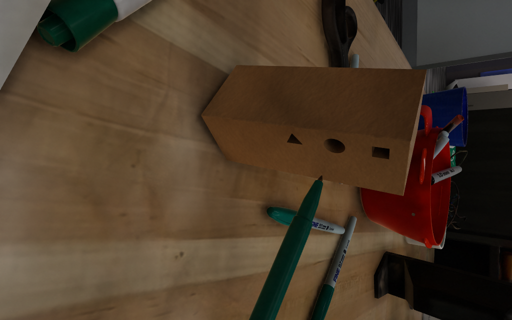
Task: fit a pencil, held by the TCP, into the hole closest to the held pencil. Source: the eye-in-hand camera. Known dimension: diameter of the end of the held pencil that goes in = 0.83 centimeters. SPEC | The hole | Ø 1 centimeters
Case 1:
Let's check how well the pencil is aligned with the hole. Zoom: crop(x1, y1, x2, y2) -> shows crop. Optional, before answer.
crop(250, 110, 390, 250)
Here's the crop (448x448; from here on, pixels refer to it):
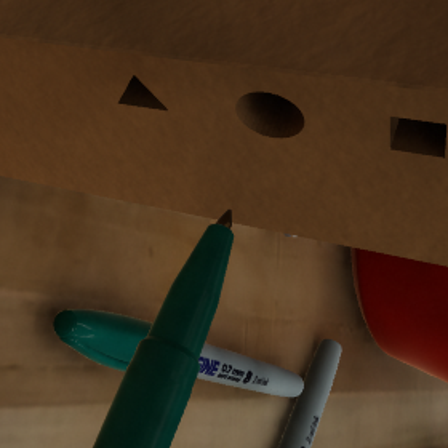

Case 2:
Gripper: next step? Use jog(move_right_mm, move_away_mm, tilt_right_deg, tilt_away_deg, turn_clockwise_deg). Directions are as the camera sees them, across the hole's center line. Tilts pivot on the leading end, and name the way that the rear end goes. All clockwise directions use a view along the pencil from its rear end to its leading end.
jog(0.4, 2.2, 1, -6, 0)

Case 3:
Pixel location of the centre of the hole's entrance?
(269, 115)

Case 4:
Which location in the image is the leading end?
(229, 210)

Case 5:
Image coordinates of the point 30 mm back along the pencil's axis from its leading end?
(143, 417)

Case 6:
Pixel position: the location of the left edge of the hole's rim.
(235, 103)

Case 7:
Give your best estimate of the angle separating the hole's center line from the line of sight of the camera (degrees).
53 degrees

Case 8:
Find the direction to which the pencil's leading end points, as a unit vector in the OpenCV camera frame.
[0.43, -0.82, 0.38]

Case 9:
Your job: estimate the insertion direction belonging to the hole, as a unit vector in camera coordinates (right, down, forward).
[0.41, -0.77, 0.48]

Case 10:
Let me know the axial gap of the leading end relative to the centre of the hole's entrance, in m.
0.0186 m

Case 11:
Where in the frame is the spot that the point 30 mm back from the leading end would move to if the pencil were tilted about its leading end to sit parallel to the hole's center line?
(151, 412)

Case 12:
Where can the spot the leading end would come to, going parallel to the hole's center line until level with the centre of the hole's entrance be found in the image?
(270, 105)
